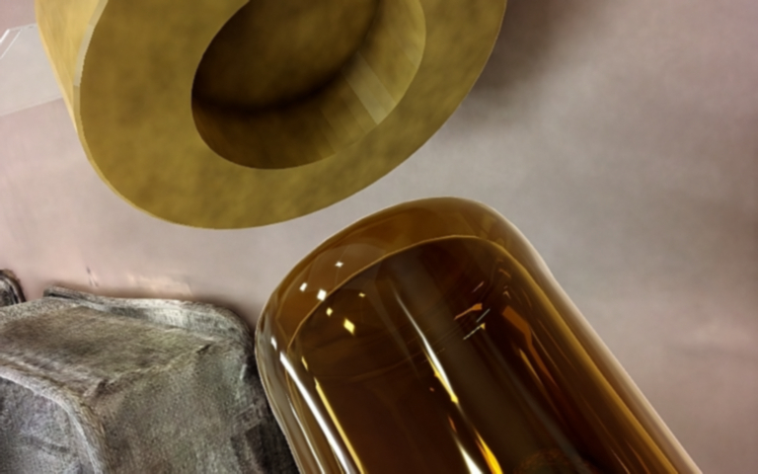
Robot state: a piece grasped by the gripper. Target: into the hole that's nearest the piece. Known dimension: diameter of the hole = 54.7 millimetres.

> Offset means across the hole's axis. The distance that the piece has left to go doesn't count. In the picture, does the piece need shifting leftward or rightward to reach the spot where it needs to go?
It needs shifting rightward.

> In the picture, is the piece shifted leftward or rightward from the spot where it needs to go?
It's shifted leftward.

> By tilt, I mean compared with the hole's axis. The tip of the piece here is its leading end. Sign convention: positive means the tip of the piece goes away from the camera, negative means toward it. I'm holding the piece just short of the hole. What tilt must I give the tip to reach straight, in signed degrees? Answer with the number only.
-5

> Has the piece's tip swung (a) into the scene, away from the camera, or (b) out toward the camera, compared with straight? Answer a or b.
a

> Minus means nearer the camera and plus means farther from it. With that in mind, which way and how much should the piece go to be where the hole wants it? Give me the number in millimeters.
-3.1 mm

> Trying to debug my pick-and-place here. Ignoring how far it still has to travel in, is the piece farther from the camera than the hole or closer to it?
Farther
